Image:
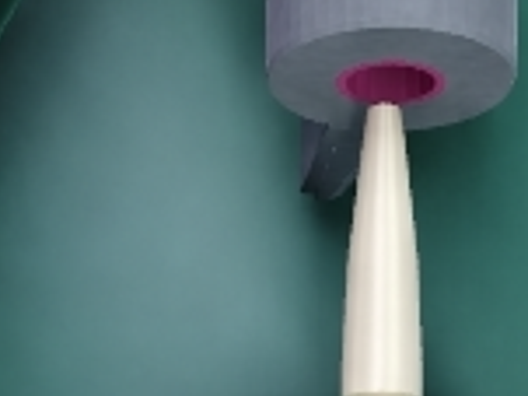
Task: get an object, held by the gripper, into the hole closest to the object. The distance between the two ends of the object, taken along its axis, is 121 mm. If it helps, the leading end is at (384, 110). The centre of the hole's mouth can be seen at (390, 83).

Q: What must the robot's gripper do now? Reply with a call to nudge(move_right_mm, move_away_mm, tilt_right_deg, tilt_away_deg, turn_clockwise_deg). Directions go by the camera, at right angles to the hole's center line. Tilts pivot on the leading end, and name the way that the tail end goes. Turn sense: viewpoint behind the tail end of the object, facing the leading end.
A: nudge(0.5, -2.3, 0, 1, 0)
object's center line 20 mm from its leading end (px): (381, 346)
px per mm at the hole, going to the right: 12.1
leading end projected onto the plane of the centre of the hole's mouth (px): (384, 95)
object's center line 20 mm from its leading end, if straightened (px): (380, 347)
